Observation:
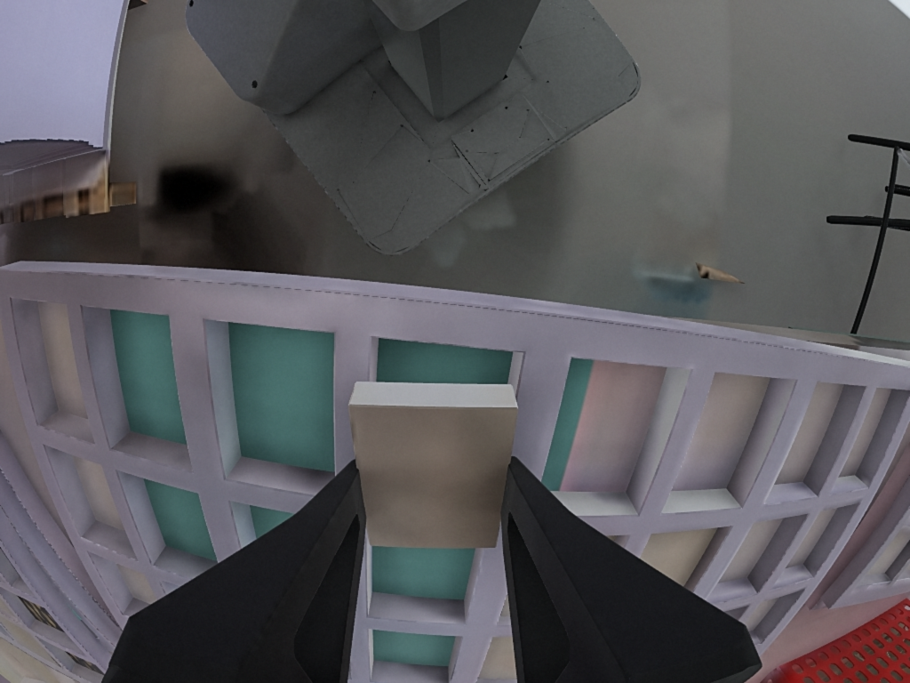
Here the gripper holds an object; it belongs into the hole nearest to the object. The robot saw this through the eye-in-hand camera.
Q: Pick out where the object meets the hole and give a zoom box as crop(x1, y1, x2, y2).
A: crop(310, 210, 660, 560)
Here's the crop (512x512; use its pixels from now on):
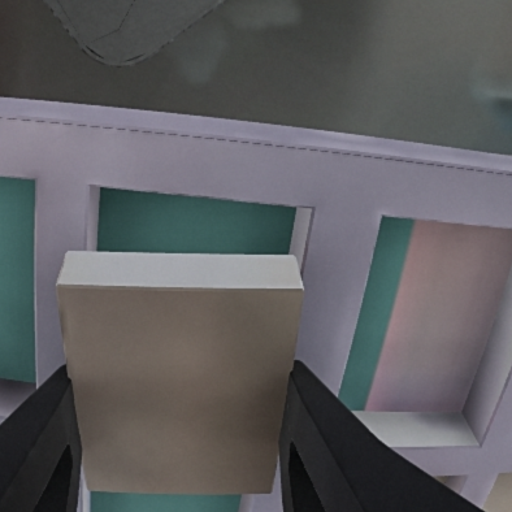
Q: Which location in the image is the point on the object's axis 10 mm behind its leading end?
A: [179, 409]
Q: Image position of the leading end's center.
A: [180, 370]
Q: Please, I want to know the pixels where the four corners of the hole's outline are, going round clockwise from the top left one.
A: [88, 184], [313, 207], [266, 446], [80, 429]
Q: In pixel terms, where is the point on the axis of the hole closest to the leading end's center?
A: [184, 358]
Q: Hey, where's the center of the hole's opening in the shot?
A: [186, 331]
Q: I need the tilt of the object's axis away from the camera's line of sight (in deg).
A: 44
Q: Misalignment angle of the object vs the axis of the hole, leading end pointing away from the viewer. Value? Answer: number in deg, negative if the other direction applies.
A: -9
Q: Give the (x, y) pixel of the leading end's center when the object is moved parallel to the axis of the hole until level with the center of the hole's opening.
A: [181, 342]
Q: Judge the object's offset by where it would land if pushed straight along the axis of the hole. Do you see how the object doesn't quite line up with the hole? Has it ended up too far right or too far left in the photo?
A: It's ended up too far left.
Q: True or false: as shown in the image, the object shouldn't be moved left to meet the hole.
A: True
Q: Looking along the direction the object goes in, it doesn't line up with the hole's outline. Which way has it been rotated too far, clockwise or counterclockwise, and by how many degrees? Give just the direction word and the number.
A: counterclockwise 5
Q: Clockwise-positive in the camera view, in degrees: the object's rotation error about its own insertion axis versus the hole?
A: -5°
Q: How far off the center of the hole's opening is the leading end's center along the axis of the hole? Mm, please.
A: 10 mm
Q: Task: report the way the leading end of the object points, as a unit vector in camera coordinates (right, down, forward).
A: [-0.02, -0.46, 0.89]
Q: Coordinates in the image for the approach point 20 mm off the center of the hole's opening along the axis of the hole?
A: [183, 392]
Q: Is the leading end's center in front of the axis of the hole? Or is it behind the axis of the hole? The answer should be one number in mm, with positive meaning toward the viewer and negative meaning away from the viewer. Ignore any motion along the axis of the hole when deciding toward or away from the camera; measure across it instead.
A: -3
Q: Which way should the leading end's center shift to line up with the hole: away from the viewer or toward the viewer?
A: toward
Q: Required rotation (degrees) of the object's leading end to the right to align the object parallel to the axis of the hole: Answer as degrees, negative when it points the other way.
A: 1
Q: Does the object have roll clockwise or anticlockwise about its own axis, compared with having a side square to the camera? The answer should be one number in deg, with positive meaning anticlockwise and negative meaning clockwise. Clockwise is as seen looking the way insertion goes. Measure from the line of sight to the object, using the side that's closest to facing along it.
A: 1
